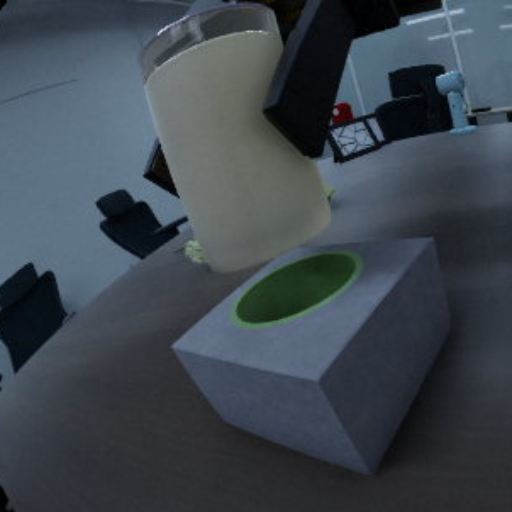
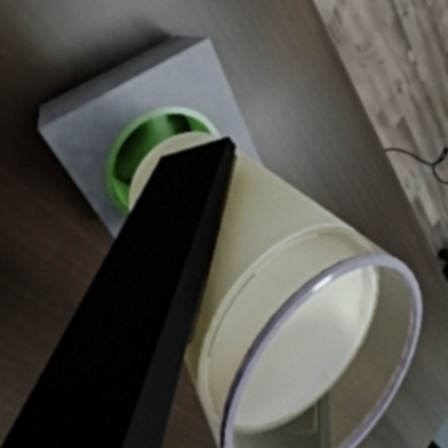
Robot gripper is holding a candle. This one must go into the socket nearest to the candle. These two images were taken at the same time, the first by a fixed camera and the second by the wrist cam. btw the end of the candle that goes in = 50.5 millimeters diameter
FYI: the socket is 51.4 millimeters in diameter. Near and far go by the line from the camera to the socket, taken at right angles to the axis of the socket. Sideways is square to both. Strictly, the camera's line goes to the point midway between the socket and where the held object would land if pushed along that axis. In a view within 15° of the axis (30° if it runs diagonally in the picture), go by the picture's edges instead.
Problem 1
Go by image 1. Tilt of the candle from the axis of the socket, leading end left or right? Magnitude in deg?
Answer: 1° left
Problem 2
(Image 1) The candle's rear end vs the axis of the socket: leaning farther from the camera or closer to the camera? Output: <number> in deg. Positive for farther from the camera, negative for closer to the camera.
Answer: 1
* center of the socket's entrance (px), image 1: [294, 284]
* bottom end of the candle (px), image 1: [271, 242]
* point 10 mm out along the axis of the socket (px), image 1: [284, 262]
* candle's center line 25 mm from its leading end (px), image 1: [248, 181]
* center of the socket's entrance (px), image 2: [169, 166]
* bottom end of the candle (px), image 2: [187, 186]
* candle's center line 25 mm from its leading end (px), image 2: [212, 218]
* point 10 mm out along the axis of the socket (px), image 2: [176, 174]
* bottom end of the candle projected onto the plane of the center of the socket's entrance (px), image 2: [172, 169]
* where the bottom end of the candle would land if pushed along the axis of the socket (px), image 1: [289, 285]
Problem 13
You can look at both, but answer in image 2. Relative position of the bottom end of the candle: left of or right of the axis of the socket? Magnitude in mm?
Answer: 1.5 mm right
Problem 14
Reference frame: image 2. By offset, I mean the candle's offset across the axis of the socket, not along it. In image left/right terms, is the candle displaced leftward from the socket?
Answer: No
